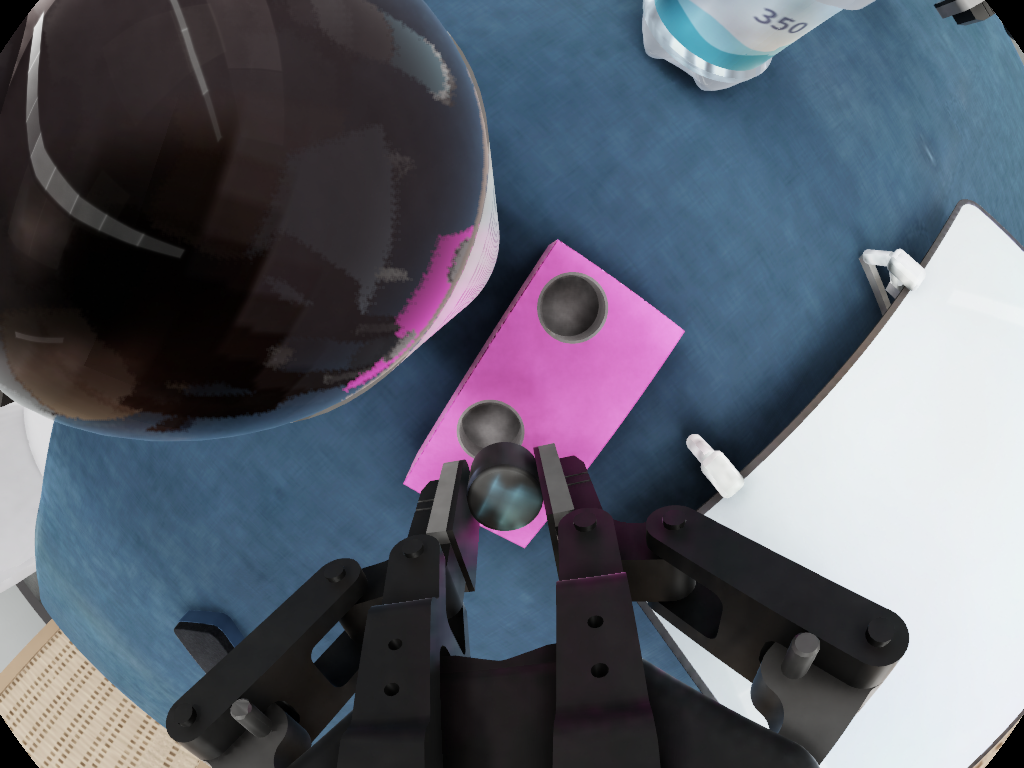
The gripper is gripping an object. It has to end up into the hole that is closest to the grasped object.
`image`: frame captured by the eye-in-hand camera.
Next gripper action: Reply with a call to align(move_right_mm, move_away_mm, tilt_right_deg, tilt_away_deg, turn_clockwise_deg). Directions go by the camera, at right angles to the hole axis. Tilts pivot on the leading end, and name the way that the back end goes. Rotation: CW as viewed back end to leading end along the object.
align(-5.4, -5.6, 0, 0, 0)
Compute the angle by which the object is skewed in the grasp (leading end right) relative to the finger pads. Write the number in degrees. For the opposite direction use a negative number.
0
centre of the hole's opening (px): (490,432)
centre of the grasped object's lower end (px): (504,473)
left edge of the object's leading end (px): (470,471)
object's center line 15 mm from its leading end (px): (504,495)
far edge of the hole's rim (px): (489,460)
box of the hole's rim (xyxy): [459, 402, 521, 460]
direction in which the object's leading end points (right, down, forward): [-0.02, -0.25, 0.97]
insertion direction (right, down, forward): [-0.02, -0.26, 0.97]
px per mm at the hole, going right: 2.7
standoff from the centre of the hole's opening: 21.8 mm
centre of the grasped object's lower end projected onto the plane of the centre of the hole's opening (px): (504,446)
